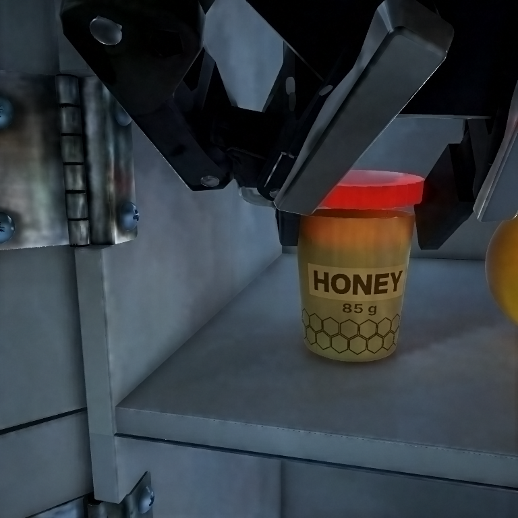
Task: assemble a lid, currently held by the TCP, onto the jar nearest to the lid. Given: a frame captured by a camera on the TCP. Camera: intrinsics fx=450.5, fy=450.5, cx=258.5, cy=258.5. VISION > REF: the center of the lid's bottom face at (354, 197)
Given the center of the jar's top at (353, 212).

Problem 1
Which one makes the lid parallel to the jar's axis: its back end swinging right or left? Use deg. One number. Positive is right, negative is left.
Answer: -1

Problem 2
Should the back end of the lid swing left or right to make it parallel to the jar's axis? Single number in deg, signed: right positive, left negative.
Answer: -1

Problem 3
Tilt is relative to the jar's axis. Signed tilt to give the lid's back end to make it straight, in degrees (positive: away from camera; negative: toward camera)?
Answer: +7°

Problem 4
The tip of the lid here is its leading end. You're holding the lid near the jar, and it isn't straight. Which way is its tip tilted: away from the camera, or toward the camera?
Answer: away

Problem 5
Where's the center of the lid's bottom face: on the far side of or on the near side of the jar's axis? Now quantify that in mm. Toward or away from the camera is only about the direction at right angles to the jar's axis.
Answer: Can't tell exactly from this view: probably between 6.0 mm to the near side and 14.0 mm to the far side. A closer look or another angle would help.
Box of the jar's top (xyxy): [294, 208, 415, 218]
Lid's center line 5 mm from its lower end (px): (355, 184)
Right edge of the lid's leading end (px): (423, 198)
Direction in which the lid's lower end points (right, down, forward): [0.01, 0.95, 0.30]
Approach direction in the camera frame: [0.01, 0.98, 0.19]
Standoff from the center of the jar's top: 5.7 mm
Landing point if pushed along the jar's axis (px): (354, 212)
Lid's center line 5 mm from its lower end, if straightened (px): (355, 184)
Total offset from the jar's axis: 2.9 mm
